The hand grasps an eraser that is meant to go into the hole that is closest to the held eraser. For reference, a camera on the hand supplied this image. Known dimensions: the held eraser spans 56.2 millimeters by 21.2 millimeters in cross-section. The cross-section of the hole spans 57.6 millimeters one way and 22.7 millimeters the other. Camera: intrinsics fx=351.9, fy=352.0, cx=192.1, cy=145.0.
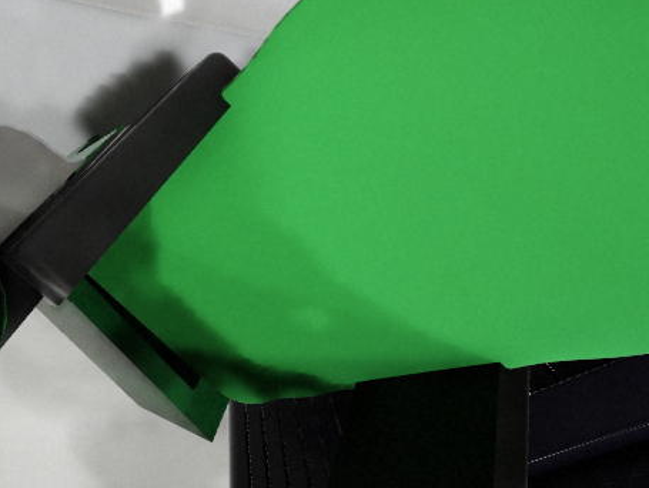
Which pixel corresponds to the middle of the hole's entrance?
(155, 292)
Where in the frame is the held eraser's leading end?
(170, 298)
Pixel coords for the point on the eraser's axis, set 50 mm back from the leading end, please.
(313, 221)
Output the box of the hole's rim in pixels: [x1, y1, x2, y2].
[61, 195, 227, 391]
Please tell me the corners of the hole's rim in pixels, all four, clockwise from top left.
(117, 195), (227, 322), (194, 391), (61, 254)
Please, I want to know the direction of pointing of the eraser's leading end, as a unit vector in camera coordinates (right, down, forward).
[-0.54, 0.55, 0.64]
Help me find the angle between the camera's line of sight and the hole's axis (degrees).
34.1°
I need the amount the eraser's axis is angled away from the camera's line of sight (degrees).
33.5°
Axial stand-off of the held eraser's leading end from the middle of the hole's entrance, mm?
11.0 mm
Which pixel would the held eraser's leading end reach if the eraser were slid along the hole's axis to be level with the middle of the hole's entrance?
(148, 297)
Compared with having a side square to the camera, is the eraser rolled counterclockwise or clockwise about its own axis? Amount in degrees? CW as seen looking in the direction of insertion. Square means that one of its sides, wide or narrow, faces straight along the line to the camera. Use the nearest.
counterclockwise, 28.4°
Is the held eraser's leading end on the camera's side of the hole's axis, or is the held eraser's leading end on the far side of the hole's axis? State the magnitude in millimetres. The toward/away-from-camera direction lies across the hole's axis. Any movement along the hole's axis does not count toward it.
camera's side, 2.4 mm
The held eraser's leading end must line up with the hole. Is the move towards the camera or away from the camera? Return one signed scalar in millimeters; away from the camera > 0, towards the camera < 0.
+2.4
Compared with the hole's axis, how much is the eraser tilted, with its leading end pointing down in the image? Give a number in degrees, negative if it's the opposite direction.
+16.4
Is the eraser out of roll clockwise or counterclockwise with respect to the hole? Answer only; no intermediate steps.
clockwise
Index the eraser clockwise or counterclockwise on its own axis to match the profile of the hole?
counterclockwise
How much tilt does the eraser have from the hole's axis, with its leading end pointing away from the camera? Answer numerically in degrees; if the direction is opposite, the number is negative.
+6.5
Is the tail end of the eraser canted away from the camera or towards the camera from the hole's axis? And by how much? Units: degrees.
towards, 6.5°
